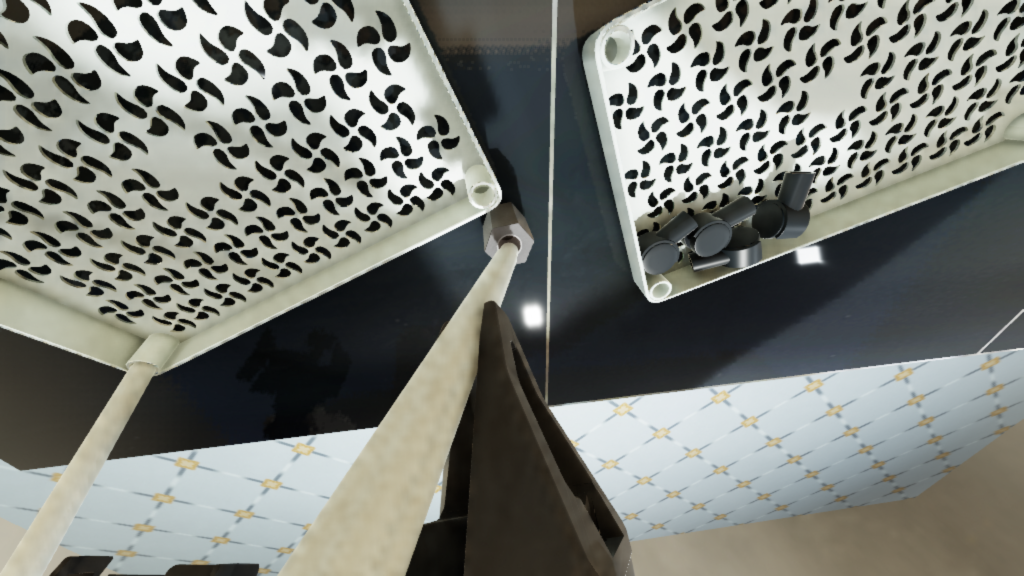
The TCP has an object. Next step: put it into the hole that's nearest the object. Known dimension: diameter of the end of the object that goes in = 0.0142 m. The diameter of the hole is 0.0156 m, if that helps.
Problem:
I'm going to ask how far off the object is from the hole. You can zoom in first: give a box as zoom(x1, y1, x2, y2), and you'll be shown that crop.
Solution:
zoom(460, 210, 560, 310)
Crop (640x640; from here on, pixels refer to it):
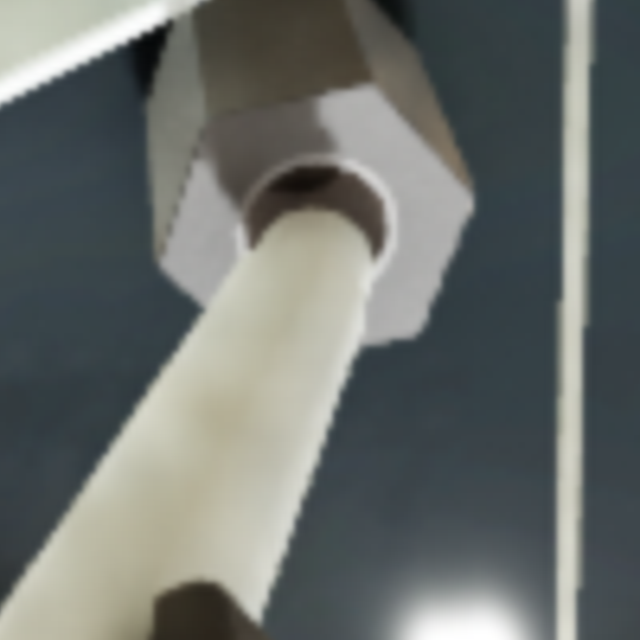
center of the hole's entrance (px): (316, 231)
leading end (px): (315, 265)
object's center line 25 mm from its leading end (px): (283, 329)
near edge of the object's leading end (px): (304, 207)
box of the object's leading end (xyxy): [255, 206, 374, 323]
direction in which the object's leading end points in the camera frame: [0.11, -0.35, 0.93]
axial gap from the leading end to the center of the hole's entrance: 4 mm
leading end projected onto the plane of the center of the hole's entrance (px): (311, 249)
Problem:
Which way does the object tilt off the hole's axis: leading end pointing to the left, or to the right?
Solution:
right
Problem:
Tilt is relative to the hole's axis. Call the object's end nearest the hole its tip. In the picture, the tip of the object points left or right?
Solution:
right
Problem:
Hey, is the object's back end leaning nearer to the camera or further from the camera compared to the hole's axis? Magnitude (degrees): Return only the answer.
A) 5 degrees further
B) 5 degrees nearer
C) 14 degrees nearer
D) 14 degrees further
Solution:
C
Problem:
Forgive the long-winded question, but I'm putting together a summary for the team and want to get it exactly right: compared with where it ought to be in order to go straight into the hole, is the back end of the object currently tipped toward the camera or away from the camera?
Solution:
Toward
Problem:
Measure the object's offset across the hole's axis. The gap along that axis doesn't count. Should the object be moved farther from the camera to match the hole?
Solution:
No
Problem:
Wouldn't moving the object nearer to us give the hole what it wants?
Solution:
Yes
